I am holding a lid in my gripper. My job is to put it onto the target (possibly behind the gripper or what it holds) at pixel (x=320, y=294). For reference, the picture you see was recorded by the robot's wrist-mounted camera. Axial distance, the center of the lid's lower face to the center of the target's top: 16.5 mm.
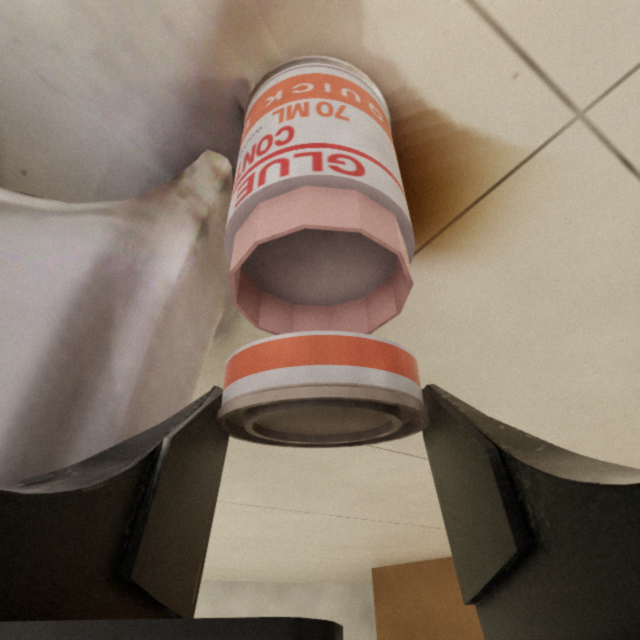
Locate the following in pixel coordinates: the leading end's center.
(322, 372)

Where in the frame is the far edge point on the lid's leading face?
(322, 400)

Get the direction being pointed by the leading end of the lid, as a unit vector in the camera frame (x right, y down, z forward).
[-0.02, -0.88, 0.47]

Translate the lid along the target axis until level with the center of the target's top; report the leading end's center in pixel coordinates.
(321, 334)

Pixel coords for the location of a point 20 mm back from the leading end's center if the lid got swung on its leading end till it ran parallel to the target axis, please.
(323, 425)

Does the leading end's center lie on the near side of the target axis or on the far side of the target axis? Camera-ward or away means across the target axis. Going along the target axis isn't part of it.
far side

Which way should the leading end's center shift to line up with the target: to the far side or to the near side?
near side

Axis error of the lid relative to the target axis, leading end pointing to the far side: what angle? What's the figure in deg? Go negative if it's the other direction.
-8

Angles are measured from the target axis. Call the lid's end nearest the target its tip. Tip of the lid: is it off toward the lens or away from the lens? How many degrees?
Toward the lens, 8°

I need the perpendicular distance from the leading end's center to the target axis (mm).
24 mm
